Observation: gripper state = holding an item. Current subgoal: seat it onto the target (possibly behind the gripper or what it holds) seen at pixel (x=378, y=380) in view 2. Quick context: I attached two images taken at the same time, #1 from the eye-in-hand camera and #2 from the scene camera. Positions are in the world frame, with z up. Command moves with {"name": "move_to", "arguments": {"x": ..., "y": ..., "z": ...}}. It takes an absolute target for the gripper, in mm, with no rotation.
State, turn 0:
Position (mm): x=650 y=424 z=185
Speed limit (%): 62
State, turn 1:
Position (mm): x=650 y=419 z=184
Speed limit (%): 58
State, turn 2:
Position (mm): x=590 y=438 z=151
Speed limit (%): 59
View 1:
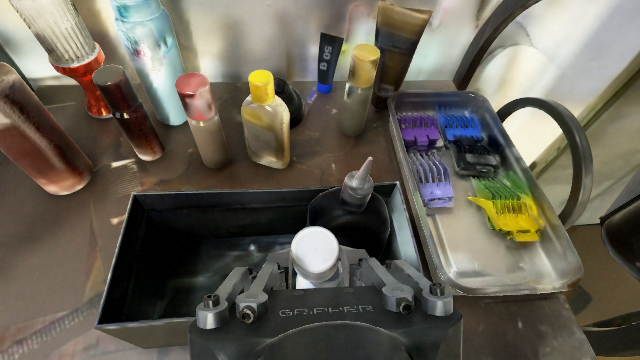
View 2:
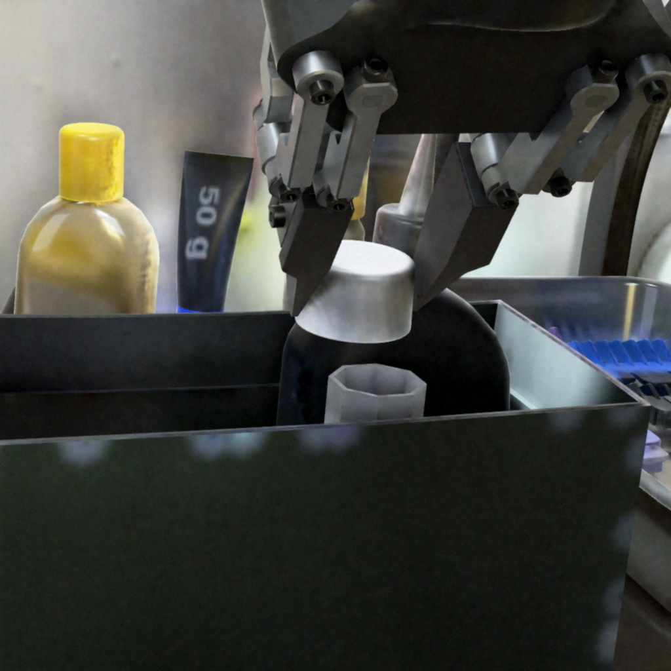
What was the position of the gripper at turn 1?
x=650 y=419 z=184
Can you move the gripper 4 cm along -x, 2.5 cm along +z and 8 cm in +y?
{"name": "move_to", "arguments": {"x": 550, "y": 518, "z": 176}}
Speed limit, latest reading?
59%
